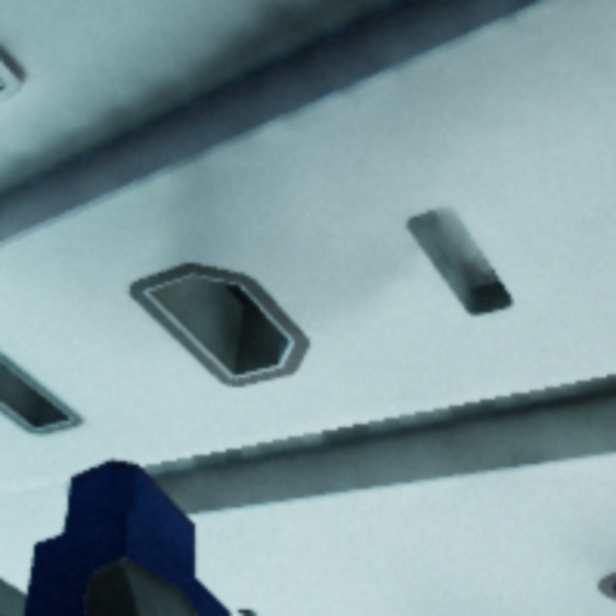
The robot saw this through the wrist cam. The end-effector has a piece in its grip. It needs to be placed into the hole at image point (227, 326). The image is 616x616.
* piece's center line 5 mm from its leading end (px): (136, 540)
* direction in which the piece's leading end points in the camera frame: [0.10, -0.63, 0.77]
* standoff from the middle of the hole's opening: 19 mm
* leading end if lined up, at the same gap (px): (207, 467)
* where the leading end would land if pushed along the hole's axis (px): (163, 374)
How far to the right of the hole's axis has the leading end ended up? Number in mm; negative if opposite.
-7
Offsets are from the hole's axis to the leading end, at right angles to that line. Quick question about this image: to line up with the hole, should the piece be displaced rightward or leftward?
It should be displaced rightward.
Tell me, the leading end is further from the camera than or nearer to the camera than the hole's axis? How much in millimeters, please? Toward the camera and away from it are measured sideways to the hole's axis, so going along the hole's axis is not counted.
further, 13 mm
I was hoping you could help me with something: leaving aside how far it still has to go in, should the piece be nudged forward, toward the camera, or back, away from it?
forward
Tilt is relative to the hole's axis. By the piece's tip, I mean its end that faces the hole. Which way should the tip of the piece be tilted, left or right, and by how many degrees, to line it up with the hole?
Right, 7 degrees
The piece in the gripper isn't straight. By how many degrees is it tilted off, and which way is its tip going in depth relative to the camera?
14°, tip away from the camera
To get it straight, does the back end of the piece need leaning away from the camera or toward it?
Away from the camera
